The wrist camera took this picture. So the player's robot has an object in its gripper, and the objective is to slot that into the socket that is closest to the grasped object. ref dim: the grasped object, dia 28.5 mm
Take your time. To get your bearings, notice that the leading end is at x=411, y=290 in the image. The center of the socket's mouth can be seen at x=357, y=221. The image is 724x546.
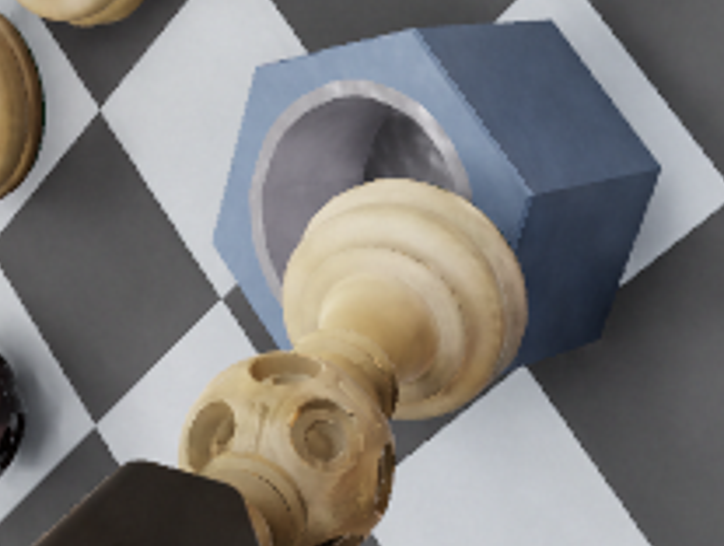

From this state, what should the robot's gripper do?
Tilt the object's rear end 17 degrees up in the image and 11 degrees away from the camera, pivoting on its leading end. Shift the object 1.0 cm up in the image and 1.0 cm away from the camera. Then slide it straight in.
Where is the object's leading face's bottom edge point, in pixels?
x=450, y=397
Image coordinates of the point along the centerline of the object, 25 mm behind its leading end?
x=338, y=382
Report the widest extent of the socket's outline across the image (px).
248
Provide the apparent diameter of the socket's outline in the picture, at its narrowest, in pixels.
197
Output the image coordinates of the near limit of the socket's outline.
x=459, y=194
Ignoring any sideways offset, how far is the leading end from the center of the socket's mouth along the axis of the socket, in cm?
0.7 cm
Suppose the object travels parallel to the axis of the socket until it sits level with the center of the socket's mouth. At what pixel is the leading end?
x=442, y=282
